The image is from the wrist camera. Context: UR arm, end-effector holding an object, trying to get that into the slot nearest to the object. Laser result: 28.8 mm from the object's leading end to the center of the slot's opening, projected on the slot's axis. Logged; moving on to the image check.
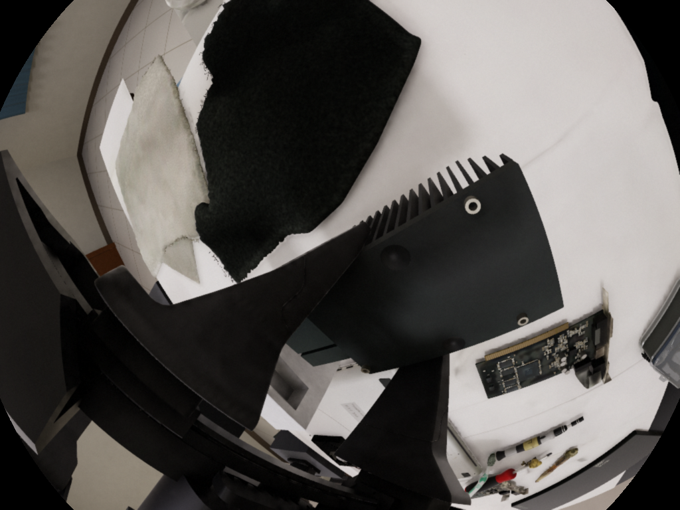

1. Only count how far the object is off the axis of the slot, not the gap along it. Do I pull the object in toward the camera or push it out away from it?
Push it out away from the camera, 3.4 mm.
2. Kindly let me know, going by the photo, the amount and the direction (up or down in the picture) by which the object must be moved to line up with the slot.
Down, 26.1 mm
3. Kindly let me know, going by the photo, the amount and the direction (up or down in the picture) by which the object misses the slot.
Up, 26.1 mm
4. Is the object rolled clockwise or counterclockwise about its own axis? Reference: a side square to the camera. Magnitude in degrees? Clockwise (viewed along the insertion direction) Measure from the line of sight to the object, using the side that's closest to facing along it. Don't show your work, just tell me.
counterclockwise, 31.0°
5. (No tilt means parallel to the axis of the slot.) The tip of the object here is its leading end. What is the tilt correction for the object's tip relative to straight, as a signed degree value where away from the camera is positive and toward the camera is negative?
-4.0°
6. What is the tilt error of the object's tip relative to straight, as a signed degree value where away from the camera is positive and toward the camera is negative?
+4.0°
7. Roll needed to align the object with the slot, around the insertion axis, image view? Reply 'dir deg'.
cw 9.9
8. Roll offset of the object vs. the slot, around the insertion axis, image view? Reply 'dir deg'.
ccw 9.9
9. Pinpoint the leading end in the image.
[288, 327]
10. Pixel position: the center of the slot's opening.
[276, 371]
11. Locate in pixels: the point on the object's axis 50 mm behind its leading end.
[349, 302]
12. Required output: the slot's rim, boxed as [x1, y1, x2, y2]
[239, 330, 308, 410]
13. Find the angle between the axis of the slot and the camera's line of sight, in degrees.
38.1°
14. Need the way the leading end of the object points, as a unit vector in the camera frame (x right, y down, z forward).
[-0.72, 0.43, 0.54]
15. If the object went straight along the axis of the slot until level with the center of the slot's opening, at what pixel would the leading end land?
[261, 337]
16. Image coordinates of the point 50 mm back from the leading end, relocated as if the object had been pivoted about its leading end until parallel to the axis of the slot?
[352, 301]
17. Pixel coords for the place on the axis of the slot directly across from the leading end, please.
[305, 366]
